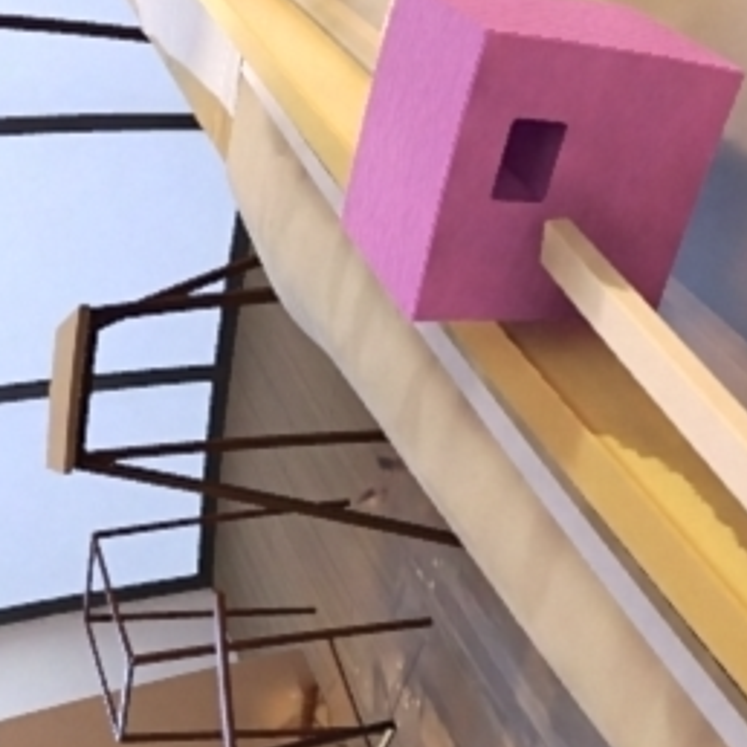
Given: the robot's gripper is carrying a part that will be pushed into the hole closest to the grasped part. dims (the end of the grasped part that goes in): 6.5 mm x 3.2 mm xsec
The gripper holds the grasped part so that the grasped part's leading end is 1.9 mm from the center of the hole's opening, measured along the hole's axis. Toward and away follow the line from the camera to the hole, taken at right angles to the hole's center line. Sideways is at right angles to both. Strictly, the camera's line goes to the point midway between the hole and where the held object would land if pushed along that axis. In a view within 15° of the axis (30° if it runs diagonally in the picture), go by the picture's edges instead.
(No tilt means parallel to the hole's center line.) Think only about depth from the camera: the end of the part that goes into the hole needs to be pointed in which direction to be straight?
Toward the camera
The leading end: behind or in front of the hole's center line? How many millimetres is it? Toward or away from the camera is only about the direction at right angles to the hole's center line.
10 mm behind
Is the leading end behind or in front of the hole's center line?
Behind
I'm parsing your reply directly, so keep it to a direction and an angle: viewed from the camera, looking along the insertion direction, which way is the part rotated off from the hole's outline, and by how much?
counterclockwise 9°
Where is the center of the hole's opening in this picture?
(528, 161)
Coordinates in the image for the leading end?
(554, 240)
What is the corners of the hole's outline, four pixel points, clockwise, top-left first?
(513, 116), (569, 122), (543, 203), (489, 200)
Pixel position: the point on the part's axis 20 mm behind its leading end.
(619, 307)
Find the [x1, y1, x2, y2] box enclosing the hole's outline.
[489, 116, 569, 203]
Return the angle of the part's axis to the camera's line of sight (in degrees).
32
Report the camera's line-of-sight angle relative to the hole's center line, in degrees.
31
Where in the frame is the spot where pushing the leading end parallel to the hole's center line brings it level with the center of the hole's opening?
(548, 234)
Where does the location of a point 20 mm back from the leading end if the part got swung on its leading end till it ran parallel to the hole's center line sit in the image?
(625, 311)
